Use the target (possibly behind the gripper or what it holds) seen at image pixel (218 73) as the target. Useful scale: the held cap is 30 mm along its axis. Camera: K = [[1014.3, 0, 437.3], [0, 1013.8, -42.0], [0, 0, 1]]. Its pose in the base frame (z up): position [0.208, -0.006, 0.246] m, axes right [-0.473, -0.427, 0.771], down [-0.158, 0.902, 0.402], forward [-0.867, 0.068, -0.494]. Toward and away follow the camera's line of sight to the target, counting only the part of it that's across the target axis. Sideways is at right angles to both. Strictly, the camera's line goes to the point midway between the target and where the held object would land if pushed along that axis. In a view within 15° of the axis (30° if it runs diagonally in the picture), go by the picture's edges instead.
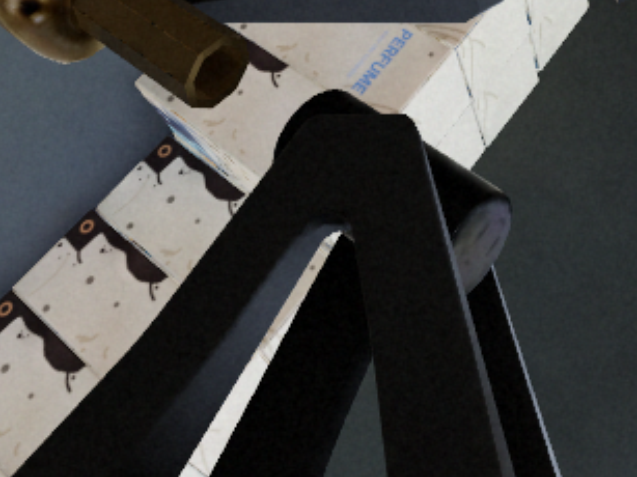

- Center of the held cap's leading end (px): [312, 137]
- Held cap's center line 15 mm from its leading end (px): [390, 191]
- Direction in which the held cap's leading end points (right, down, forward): [-0.75, -0.38, 0.54]
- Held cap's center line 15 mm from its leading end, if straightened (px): [393, 193]
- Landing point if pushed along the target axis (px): [241, 88]

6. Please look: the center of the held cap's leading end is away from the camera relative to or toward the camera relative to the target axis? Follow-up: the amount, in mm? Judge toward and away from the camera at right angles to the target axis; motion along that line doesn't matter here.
7 mm away

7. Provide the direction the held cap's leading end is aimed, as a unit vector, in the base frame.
[-0.06, 0.02, -1.00]

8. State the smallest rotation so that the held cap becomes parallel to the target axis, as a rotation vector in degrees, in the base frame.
[-1, -3, 0]

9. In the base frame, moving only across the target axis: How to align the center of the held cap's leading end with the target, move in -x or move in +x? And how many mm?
6 mm +x

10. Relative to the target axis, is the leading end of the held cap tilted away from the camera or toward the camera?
Away

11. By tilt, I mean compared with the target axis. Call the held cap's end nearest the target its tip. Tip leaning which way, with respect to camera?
Away from the camera.

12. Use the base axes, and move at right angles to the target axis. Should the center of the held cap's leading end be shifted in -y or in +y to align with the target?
-y
